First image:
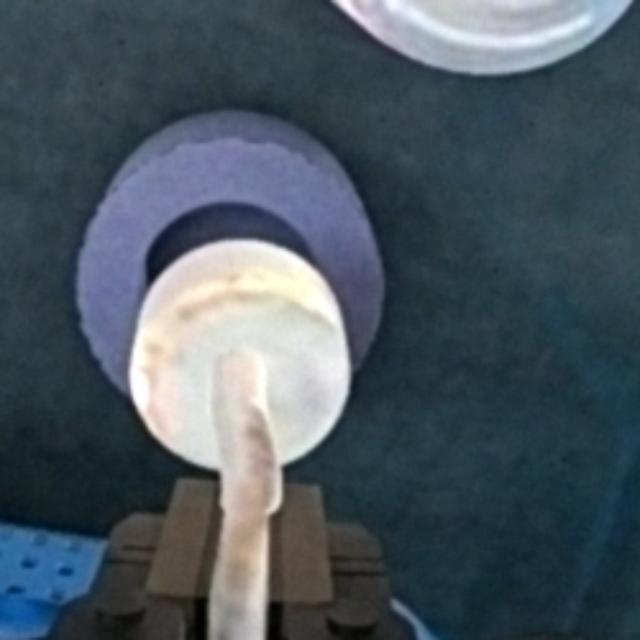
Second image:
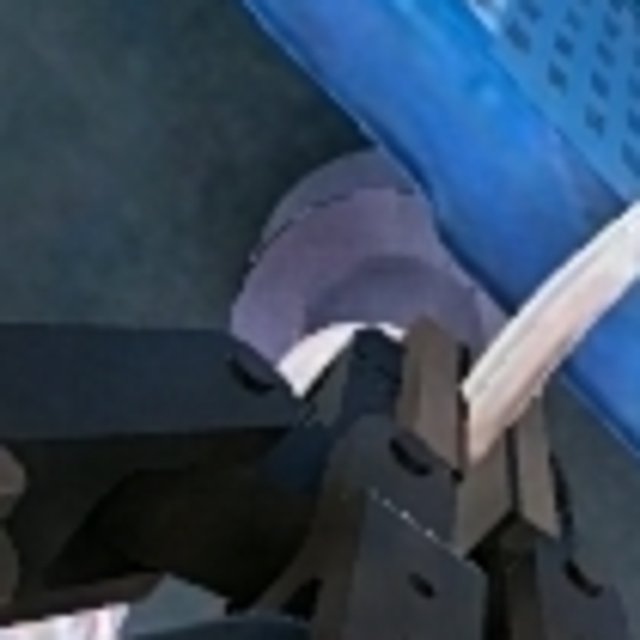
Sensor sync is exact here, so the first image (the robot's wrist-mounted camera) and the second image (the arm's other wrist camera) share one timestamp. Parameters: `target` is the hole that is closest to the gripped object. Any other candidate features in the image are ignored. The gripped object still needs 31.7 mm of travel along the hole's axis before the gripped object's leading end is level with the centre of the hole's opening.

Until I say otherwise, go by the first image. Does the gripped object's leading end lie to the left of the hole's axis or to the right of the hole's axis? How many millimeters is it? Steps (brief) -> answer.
Leading end at [240, 331], hole at [229, 291]
Gap along the axis ≈ 31.7 mm
Pushed straight in, it lands at [241, 276]
Its miss has a component of 12.0 px right
Scale that way ≈ 5.63 px/mm
Offset = 12.0 / 5.63 = 2.1 mm
=> 2.1 mm right

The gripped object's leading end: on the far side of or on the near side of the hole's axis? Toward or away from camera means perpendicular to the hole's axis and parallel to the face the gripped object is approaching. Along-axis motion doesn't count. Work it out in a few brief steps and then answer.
The first image: leading end at [240, 331], hole at [229, 291]
The second image: leading end at [362, 419], hole at [390, 346]
Let g be the gap along the axis, d the offset away from the first image's camera, and s the offset to the right in the first image
s ≈ 2.1 mm
In the first image it looks 5.9 mm out along the axis: 0.28 g + 0.96 d - 0.02 s = 5.9
In the second image it looks 11.3 mm out along the axis: 0.32 g - 0.79 d - 0.53 s = 11.3
Solving: g = 31.4 mm, d = -3.0 mm
=> Near side

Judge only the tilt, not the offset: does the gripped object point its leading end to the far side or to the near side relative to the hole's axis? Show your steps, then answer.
Leading end at [240, 331]
50 mm back along its center line: [238, 513]
If it were straight, that would be at [238, 466]
The difference has a component of 48.3 px to the far side
At about 7.82 px/mm, that's 48.3 / 7.82 = 6.2 mm
Its back end leans asin(6.2 / 50) = 7° that way, so its leading end points to the near side
=> Near side
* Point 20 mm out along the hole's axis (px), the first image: [227, 325]
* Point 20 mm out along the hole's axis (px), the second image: [387, 387]
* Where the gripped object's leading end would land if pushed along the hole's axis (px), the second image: [369, 352]

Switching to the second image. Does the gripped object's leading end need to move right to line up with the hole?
Yes

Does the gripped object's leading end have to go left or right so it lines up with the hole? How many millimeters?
3.4 mm right
